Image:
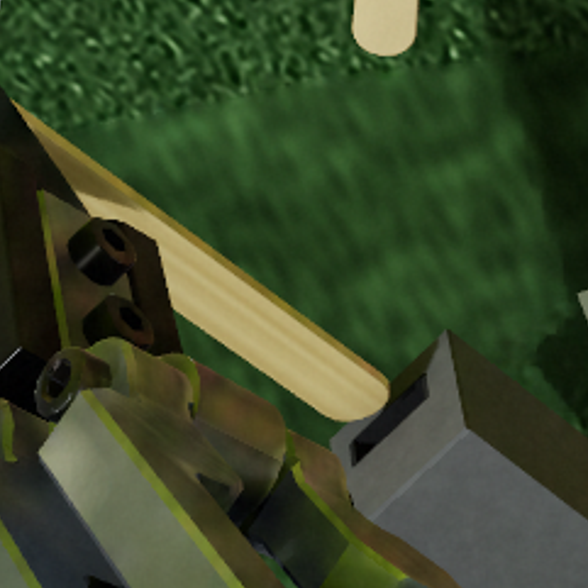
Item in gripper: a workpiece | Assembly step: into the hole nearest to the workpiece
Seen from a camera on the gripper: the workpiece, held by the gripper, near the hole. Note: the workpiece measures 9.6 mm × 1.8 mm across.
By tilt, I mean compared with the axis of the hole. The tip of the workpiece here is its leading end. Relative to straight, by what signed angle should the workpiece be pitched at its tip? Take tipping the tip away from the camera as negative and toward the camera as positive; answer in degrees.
+16°

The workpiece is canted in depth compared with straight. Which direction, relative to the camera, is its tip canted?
Away from the camera

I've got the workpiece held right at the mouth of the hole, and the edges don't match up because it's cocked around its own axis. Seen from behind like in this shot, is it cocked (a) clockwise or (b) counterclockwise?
a

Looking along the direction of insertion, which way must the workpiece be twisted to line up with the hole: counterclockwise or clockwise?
counterclockwise

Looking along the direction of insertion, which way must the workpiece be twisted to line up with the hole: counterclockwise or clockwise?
counterclockwise
